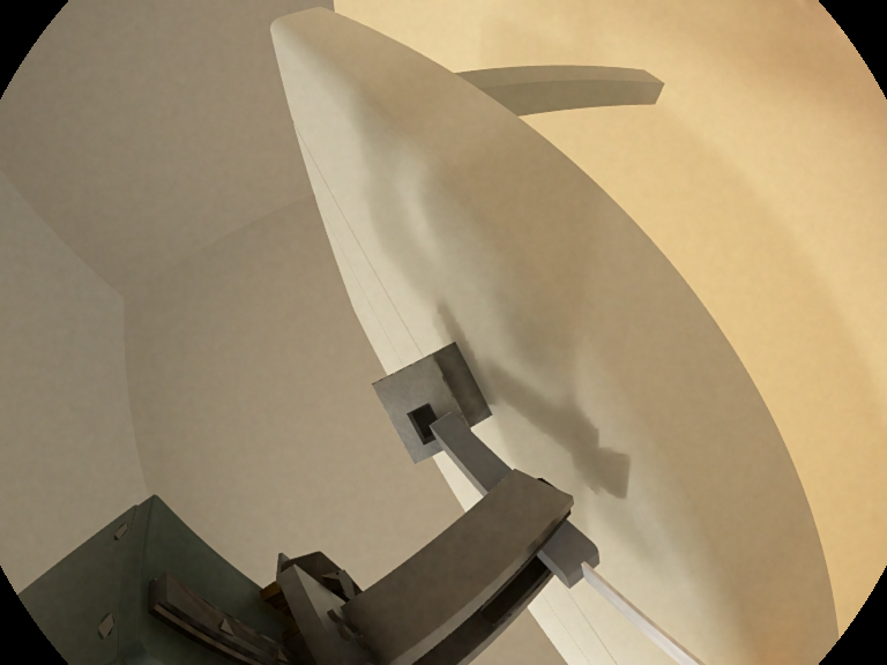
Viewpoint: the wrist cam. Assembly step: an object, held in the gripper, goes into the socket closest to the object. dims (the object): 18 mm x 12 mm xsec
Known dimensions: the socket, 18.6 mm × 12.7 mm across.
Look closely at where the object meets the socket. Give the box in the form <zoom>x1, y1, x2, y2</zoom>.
<zoom>370, 370, 510, 510</zoom>
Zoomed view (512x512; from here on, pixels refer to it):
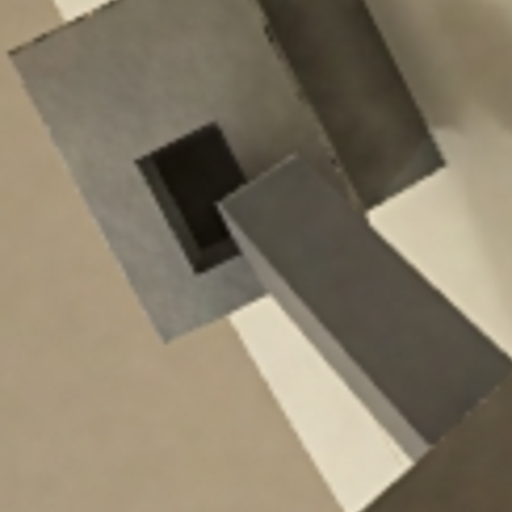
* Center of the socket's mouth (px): [205, 199]
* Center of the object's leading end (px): [270, 212]
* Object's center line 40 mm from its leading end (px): [422, 375]
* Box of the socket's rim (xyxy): [134, 120, 277, 276]
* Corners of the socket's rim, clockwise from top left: [134, 160], [215, 120], [277, 237], [196, 276]
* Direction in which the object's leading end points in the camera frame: [-0.41, -0.23, 0.88]
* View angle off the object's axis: 38°
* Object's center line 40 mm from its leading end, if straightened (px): [272, 299]
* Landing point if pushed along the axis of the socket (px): [270, 203]
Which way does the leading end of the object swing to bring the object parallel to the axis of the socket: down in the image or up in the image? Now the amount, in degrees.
Down, 16°
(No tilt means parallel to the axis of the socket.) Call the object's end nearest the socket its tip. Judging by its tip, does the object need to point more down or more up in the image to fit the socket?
down
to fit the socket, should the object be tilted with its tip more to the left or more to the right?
right
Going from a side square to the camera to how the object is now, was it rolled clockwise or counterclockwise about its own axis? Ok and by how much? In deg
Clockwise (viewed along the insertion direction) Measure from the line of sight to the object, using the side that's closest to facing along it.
Clockwise, 11°
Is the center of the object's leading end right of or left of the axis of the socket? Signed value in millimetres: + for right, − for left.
9
